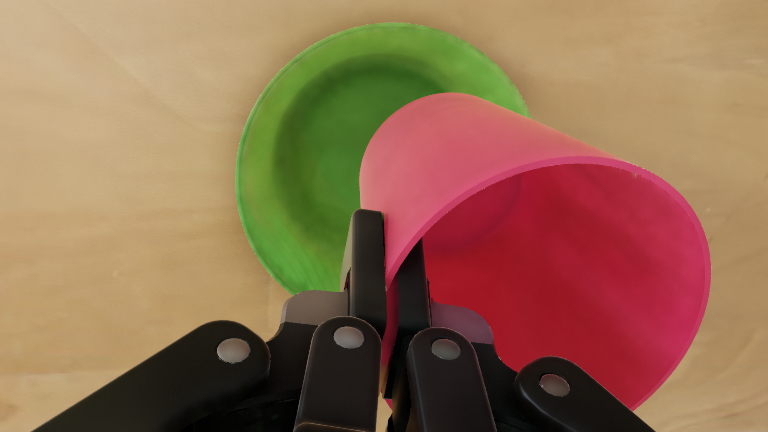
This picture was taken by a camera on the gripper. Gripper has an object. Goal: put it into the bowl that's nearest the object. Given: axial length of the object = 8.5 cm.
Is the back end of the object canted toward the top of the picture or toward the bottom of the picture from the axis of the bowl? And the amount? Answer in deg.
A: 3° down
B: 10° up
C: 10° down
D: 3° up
C

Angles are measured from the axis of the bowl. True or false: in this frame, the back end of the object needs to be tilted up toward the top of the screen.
True

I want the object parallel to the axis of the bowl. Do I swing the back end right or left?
Left

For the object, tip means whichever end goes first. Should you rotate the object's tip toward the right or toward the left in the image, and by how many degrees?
Toward the right, 4°

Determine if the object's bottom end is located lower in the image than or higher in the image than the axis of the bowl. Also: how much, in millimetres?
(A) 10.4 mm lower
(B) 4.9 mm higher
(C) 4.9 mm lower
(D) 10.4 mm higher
D

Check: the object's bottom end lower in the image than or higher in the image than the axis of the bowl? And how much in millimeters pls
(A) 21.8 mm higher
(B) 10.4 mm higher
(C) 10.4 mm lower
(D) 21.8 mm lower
B
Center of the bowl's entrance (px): (391,183)
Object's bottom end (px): (443,175)
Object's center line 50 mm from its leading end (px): (493,246)
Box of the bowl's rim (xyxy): [239, 28, 536, 321]
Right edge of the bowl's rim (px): (537,179)
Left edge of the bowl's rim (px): (238,187)
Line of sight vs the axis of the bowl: 14°
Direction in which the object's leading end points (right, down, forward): [-0.18, -0.43, 0.89]
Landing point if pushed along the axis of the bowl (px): (423,156)
